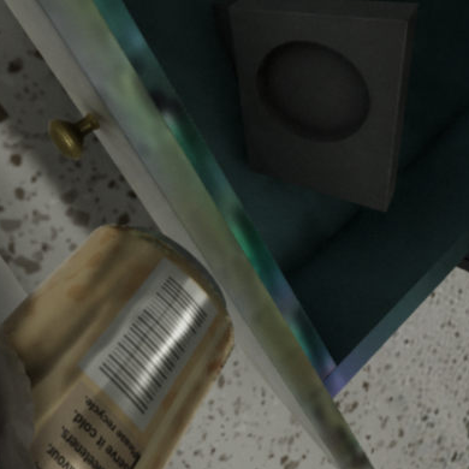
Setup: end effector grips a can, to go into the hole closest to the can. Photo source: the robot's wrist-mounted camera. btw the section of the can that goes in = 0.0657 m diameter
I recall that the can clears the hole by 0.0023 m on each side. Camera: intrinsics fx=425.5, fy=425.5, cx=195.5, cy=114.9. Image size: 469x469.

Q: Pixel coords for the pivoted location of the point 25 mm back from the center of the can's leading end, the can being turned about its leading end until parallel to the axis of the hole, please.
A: [130, 329]

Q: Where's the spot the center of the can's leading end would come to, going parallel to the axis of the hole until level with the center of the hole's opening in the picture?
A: [311, 89]

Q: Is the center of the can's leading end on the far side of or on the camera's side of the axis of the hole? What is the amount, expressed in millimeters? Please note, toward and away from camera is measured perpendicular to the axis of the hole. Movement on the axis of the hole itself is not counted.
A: 4 mm to the camera's side

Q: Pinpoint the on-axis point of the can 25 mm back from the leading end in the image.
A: [129, 329]

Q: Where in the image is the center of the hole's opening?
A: [309, 94]

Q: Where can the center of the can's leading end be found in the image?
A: [172, 273]

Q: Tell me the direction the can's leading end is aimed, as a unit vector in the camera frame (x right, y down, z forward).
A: [0.56, -0.54, 0.63]
